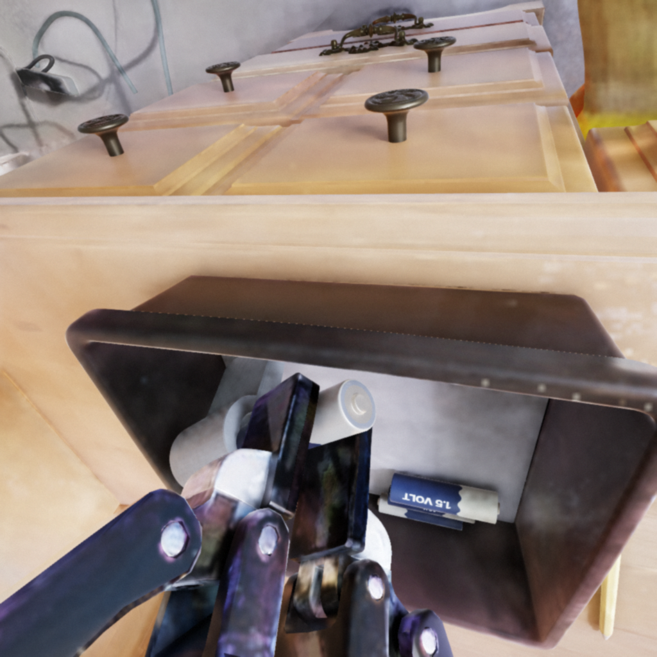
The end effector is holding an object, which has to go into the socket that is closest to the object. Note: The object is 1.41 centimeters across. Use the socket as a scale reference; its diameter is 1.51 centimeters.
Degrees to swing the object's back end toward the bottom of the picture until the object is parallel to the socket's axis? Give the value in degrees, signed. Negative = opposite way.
-1.4

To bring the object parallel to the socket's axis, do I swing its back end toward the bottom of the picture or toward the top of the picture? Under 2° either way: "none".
none

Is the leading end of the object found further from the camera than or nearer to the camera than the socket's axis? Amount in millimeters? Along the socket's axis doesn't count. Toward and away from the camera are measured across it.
4.1 mm nearer

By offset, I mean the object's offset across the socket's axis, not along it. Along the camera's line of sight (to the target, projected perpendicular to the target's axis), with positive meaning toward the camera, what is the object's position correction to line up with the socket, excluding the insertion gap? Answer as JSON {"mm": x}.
{"mm": -4.1}

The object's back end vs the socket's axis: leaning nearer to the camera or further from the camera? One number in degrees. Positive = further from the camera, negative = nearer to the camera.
0.1

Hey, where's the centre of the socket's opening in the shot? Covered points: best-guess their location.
(258, 432)

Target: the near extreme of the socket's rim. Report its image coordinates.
(241, 440)

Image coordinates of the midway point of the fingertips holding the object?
(314, 411)

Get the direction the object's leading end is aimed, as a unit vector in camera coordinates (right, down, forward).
[-0.67, 0.38, 0.64]

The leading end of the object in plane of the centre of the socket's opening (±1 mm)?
yes

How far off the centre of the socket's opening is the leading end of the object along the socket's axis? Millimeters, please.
0.9 mm

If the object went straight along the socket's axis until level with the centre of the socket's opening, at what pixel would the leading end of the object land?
(252, 444)

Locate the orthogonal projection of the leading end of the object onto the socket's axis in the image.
(260, 432)
